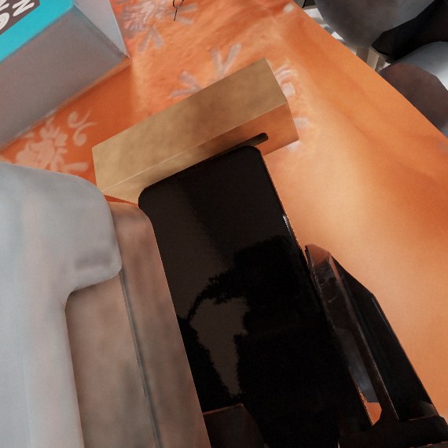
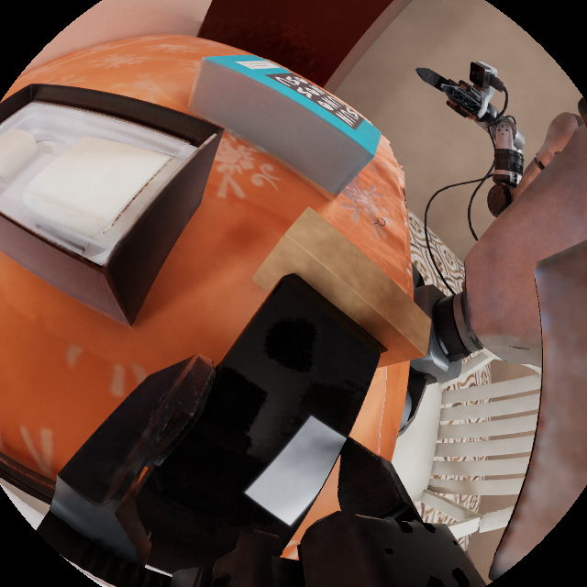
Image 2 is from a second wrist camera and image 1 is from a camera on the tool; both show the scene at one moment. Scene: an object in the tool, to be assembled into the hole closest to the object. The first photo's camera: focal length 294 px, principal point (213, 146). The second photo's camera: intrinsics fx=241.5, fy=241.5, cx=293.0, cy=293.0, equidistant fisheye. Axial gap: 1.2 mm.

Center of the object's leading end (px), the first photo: (194, 168)
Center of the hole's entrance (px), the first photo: (204, 164)
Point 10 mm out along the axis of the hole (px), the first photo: (209, 181)
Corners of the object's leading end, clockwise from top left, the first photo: (139, 189), (249, 141), (252, 146), (147, 191)
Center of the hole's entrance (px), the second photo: (340, 317)
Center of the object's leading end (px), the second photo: (337, 312)
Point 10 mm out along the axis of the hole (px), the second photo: (334, 331)
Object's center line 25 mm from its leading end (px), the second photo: (318, 350)
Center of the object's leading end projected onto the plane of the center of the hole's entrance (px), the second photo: (338, 311)
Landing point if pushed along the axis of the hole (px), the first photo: (194, 166)

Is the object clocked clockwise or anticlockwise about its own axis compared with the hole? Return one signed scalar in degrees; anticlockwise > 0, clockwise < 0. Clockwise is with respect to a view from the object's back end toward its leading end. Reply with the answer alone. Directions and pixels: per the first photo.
-1

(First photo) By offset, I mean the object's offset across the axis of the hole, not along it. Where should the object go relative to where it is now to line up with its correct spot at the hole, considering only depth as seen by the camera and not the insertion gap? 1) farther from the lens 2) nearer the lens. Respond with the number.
1

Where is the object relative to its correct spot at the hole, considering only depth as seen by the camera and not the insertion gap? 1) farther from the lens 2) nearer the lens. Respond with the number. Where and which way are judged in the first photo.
2

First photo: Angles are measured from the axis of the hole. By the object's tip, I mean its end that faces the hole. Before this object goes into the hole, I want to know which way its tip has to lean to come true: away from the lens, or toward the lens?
Away from the lens

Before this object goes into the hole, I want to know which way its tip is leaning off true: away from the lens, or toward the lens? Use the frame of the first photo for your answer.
Toward the lens

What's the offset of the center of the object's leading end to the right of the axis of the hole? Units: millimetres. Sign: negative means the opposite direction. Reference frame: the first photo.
-5.4

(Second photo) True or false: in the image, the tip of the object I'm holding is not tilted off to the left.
True

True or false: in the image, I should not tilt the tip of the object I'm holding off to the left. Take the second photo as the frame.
False
